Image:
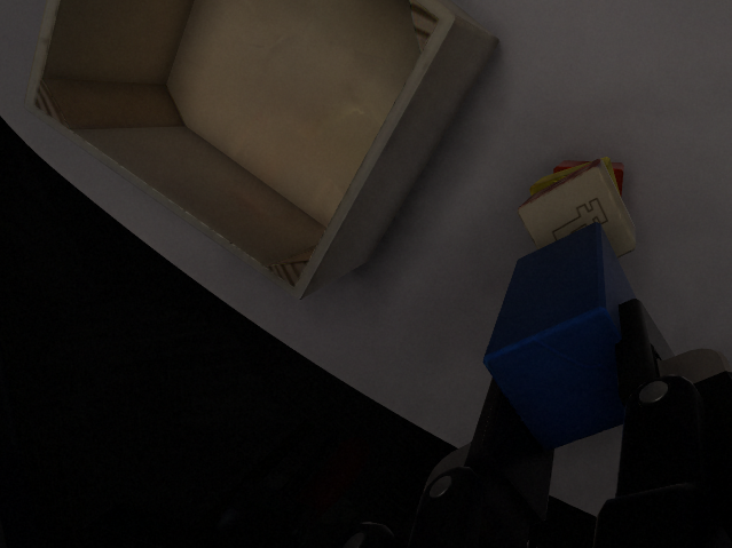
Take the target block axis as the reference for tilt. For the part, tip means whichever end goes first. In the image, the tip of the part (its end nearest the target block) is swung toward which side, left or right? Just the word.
left

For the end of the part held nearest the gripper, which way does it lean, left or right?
right

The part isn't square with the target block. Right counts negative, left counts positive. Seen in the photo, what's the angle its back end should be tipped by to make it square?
6°

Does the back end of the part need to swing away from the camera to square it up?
No

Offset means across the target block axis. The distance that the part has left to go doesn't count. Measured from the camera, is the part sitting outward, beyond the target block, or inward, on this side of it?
Outward

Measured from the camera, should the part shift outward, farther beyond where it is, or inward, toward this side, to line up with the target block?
Inward

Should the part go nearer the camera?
Yes

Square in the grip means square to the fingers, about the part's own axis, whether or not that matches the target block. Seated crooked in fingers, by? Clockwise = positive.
+3°

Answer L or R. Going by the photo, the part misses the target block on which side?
R

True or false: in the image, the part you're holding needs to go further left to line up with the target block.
True
